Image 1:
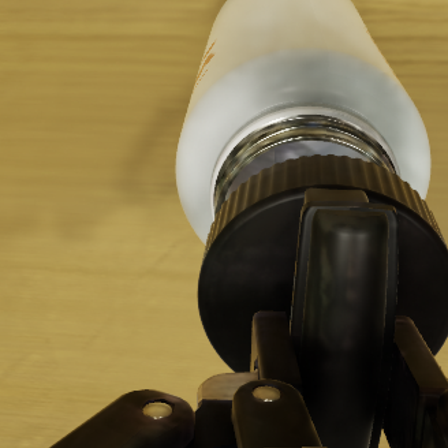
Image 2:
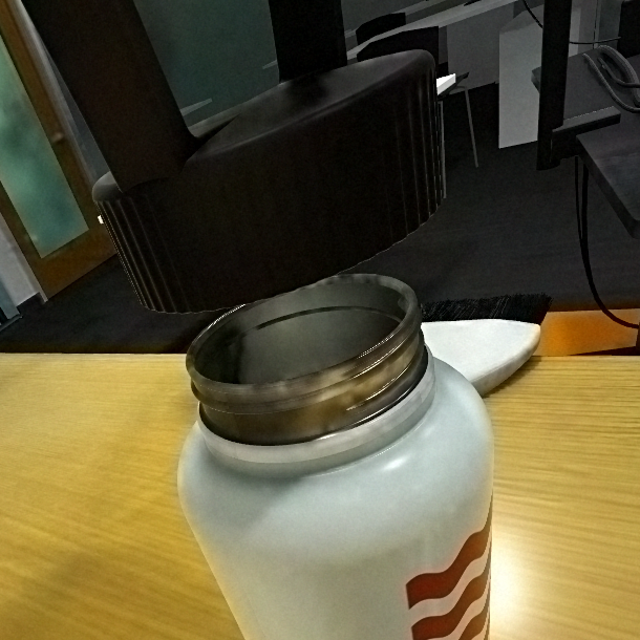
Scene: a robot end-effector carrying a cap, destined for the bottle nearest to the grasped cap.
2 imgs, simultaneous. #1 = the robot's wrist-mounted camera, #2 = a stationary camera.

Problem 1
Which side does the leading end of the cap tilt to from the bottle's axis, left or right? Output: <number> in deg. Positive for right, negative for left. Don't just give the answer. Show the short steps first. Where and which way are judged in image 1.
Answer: Leading end at (321, 262)
50 mm back along its center line: (331, 369)
If it were straight, that would be at (335, 369)
The difference has a component of 4.6 px left
At about 4.42 px/mm, that's 4.6 / 4.42 = 1.0 mm
Its back end leans asin(1.0 / 50) = 1° that way, so its leading end points right
So: 1

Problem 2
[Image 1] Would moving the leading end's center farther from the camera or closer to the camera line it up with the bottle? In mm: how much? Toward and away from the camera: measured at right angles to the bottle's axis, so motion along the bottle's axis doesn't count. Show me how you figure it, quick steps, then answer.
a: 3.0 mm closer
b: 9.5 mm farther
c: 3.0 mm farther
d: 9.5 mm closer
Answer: Image 1: leading end at (321, 262), bottle at (307, 222)
Image 2: leading end at (279, 241), bottle at (294, 323)
Let g be the gap along the axis, d the offset away from image 1's camera, and s the offset to the right in image 1
s ≈ 2.4 mm
In image 1 it looks 11.9 mm out along the axis: 0.45 g + 0.89 d - 0.01 s = 11.9
In image 2 it looks 17.5 mm out along the axis: 0.92 g - 0.35 d - 0.14 s = 17.5
Solving: g = 20.5 mm, d = 3.0 mm
So: a
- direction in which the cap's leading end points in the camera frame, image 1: [0.11, -0.45, 0.89]
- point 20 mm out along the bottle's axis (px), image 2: (274, 241)
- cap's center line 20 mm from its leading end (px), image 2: (253, 138)
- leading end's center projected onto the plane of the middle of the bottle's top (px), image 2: (299, 328)
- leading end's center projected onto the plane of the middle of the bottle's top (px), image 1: (316, 230)

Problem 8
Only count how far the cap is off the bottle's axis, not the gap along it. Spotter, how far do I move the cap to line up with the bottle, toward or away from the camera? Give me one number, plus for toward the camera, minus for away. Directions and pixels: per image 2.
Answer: -3.7 mm
